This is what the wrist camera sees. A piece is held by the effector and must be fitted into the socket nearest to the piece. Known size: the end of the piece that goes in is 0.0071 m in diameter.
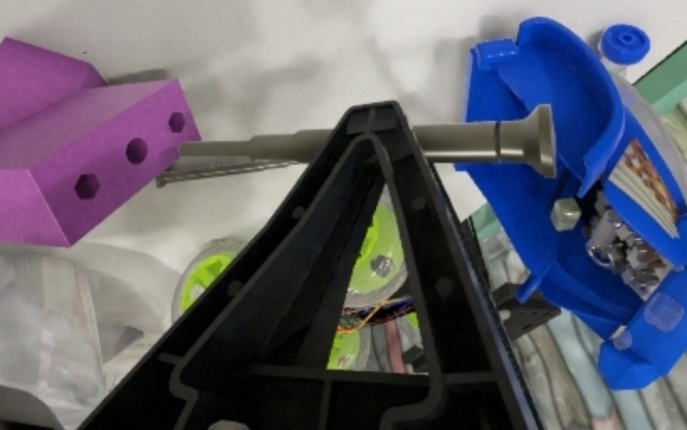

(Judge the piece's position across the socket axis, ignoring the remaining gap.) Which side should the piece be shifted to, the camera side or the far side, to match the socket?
The far side, 4.9 mm.
